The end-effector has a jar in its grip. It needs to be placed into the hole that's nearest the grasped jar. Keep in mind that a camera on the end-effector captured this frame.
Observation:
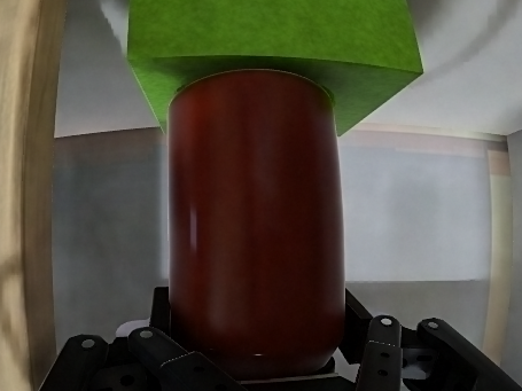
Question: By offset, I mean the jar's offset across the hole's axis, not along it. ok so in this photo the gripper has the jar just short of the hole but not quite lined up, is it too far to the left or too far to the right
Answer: too far to the left
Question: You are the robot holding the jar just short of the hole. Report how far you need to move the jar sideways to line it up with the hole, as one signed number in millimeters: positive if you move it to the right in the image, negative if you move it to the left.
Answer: +4 mm
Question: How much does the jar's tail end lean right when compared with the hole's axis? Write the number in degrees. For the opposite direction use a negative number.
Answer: 1
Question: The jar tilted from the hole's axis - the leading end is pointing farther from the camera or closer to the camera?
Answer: farther
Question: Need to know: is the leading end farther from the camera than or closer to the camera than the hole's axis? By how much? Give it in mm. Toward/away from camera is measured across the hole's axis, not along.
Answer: closer, 17 mm
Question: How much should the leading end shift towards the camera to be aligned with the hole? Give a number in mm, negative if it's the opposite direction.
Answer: -17
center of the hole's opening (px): (257, 105)
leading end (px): (249, 104)
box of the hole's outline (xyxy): [179, 74, 335, 127]
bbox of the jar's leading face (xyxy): [171, 66, 327, 131]
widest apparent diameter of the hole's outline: 156 px
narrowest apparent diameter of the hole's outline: 53 px
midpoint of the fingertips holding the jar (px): (247, 295)
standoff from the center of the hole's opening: 6 mm
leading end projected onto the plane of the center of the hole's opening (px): (249, 93)
